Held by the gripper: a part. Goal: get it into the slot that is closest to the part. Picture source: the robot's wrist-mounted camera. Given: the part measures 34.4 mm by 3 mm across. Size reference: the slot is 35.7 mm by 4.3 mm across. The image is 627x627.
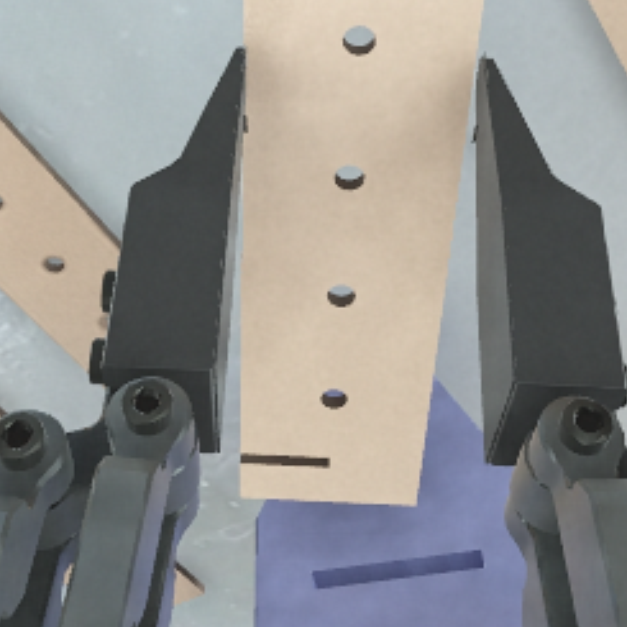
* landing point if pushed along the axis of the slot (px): [347, 571]
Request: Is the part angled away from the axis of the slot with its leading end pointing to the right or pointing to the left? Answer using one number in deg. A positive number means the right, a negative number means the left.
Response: -12
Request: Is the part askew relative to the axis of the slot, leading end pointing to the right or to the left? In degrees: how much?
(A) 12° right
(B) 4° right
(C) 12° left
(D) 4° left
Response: C
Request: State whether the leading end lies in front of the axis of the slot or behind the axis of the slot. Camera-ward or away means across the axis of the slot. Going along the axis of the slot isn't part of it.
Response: behind
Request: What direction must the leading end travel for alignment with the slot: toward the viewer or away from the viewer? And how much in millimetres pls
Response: toward, 2 mm
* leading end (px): [327, 495]
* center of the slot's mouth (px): [397, 569]
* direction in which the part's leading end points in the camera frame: [-0.03, 0.84, 0.54]
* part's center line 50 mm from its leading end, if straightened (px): [281, 310]
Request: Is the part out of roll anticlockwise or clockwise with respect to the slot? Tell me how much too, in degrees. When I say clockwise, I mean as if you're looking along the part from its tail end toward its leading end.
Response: clockwise, 3°
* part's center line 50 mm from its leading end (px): [341, 299]
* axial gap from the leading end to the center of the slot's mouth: 25 mm
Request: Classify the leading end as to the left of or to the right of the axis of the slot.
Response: left
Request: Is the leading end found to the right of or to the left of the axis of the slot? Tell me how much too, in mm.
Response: left, 10 mm
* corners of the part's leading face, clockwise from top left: [240, 485], [415, 493], [415, 505], [239, 497]
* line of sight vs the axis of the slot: 35°
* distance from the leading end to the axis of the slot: 10 mm
